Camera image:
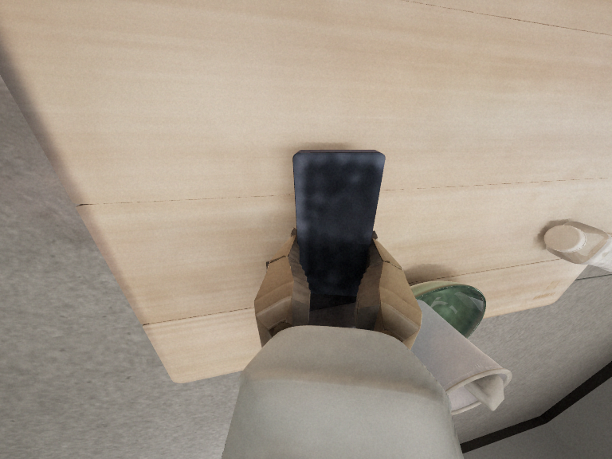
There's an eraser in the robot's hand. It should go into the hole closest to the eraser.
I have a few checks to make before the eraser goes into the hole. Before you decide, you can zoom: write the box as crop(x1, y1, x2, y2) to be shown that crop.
crop(220, 120, 440, 340)
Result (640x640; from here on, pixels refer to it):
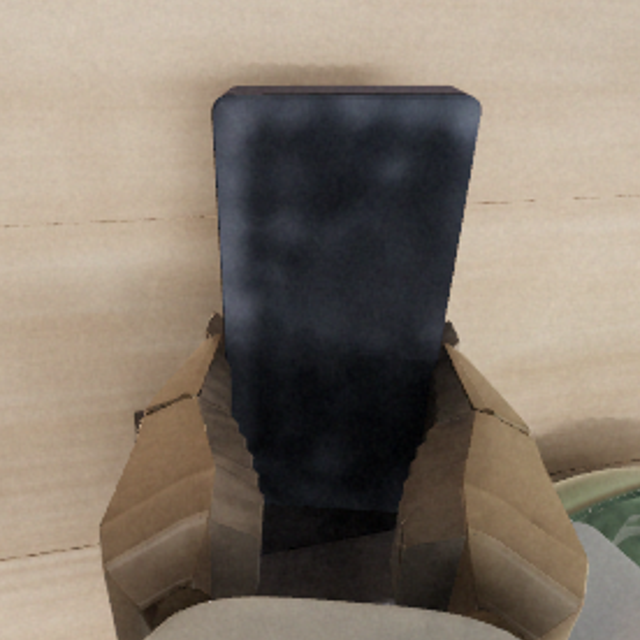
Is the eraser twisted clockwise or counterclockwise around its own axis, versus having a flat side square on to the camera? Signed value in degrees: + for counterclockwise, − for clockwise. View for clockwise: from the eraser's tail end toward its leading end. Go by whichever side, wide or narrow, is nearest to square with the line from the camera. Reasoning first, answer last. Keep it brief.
Across its leading end, its midline runs from (241, 478) to (402, 487)
Square to the camera, that would run from (241, 475) to (403, 489)
So it's rolled about 3° counterclockwise
=> +3
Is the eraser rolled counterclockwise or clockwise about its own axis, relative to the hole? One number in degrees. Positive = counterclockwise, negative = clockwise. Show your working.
Across its leading end, its midline runs from (241, 478) to (402, 487)
Matched to the hole, that would run from (242, 495) to (395, 470)
So it's rolled about 18° clockwise
=> -18
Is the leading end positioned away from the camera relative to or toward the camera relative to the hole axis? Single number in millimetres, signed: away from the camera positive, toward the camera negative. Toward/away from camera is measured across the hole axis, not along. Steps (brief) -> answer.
Leading end at (321, 482), hole at (320, 508)
Gap along the axis ≈ 4.2 mm
Pushed straight in, it lands at (320, 491)
Its miss has a component of 16.9 px away from the camera
Scale that way ≈ 2.17 px/mm
Offset = 16.9 / 2.17 = 7.8 mm
=> +7.8
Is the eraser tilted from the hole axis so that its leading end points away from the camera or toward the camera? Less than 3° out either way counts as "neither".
Toward
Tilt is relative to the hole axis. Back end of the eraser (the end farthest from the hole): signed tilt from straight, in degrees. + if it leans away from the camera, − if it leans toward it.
5°
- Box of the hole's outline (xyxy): [223, 465, 423, 559]
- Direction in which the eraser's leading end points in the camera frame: [0.00, 0.90, 0.43]
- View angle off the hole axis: 43°
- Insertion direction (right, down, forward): [0.00, 0.86, 0.50]
